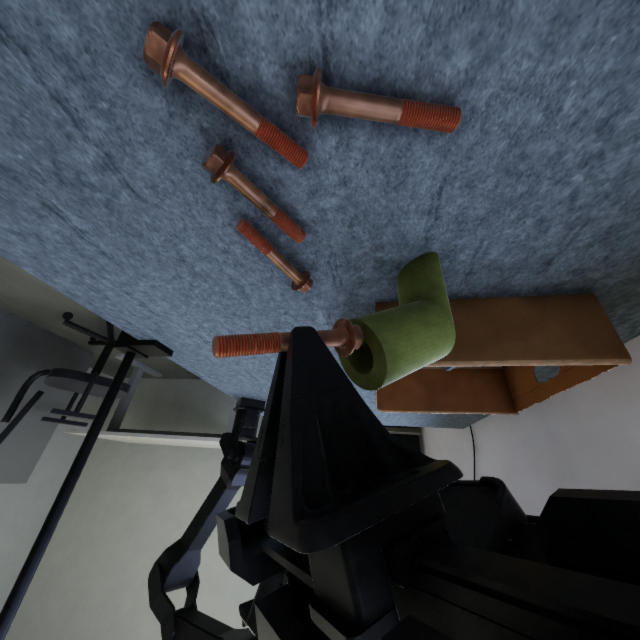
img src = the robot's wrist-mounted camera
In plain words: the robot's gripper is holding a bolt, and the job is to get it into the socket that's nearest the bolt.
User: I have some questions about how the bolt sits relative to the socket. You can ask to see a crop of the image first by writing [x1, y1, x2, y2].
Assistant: [200, 280, 420, 500]
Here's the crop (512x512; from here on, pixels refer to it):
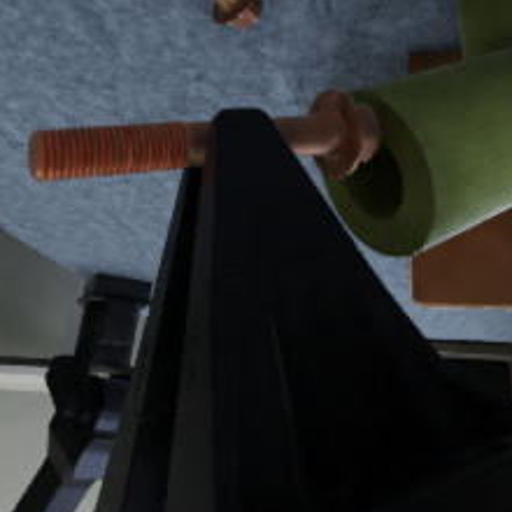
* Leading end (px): [362, 131]
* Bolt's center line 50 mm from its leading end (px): [161, 146]
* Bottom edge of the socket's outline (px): [386, 219]
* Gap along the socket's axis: 4.1 mm
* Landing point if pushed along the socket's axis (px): [375, 127]

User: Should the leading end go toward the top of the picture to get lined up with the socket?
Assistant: No

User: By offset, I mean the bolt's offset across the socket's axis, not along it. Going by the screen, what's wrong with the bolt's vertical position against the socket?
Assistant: It's high

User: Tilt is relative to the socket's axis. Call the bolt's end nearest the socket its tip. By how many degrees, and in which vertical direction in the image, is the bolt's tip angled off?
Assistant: 10° down

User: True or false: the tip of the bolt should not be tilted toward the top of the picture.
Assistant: False

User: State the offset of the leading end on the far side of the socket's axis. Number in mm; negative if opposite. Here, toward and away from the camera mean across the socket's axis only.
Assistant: -8.4
